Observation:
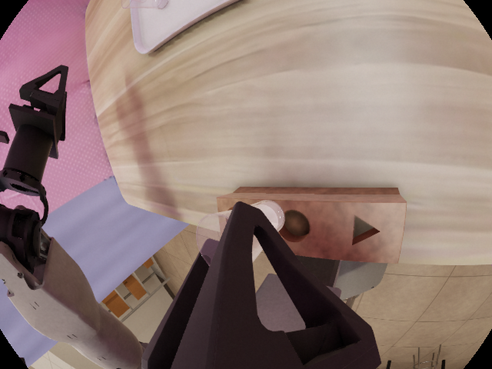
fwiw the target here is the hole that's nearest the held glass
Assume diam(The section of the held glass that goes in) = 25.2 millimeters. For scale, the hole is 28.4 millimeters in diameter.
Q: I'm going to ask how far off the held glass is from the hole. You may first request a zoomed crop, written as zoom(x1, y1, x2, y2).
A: zoom(220, 140, 350, 270)
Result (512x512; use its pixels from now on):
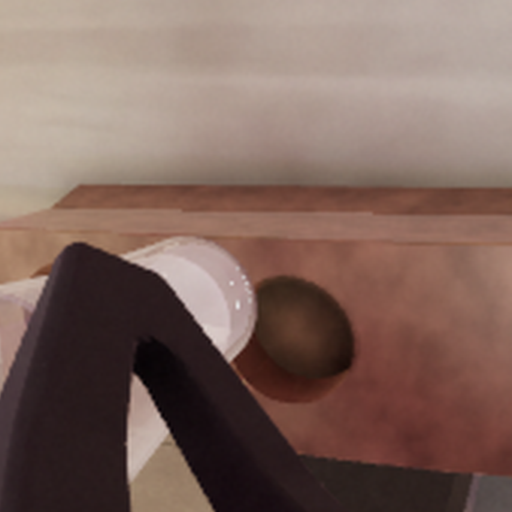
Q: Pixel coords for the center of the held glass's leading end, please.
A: [196, 300]
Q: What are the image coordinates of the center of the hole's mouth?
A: [288, 341]
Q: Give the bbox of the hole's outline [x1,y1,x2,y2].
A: [226, 276, 354, 403]
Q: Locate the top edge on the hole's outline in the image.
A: [293, 276]
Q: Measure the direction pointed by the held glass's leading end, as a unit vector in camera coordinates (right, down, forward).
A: [0.52, -0.14, 0.84]
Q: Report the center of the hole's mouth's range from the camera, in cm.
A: 16.3 cm
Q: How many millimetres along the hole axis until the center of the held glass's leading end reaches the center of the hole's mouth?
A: 26.7 mm
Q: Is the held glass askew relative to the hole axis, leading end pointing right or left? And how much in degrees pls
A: Left, 1.5°
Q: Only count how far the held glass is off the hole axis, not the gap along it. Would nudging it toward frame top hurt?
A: Yes
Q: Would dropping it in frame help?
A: Yes
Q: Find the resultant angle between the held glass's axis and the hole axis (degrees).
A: 1.5°
